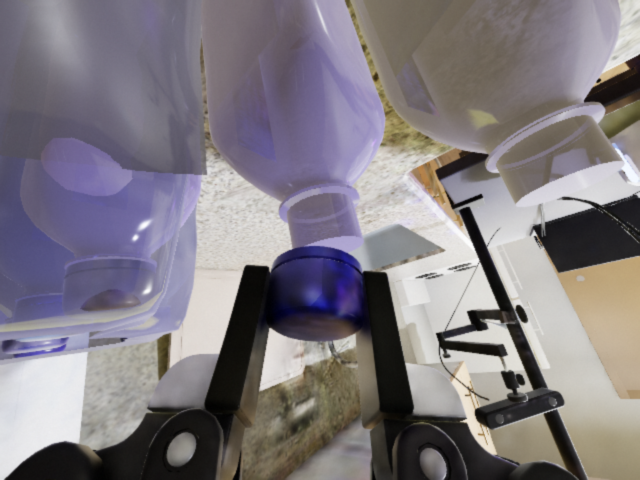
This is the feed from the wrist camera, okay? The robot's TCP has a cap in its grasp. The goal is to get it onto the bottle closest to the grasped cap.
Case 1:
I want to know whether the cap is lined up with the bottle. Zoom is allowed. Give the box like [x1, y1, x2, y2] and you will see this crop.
[200, 170, 380, 350]
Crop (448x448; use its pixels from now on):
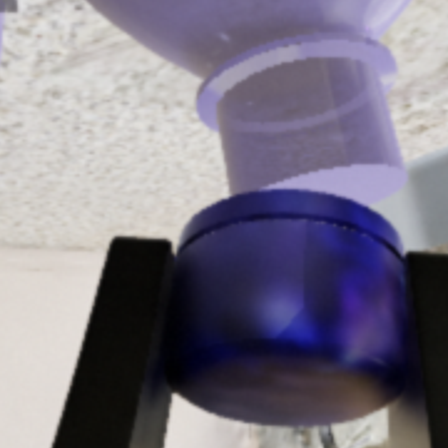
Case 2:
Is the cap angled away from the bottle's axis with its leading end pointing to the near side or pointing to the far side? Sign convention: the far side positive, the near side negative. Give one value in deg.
20
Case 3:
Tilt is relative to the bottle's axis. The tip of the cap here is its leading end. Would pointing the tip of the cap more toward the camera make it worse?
No
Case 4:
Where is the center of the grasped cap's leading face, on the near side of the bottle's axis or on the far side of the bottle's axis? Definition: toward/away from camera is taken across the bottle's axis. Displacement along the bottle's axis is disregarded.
near side
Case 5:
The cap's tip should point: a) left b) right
a
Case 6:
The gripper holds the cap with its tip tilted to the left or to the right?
The tip is tilted to the right.
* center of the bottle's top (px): x=321, y=198
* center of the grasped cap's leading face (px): x=290, y=255
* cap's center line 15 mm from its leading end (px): x=286, y=362
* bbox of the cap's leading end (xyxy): [178, 188, 403, 306]
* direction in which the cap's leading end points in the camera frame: [0.03, -0.78, 0.62]
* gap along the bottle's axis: 8 mm
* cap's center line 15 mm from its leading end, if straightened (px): x=312, y=368
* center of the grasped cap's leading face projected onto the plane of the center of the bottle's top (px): x=280, y=200
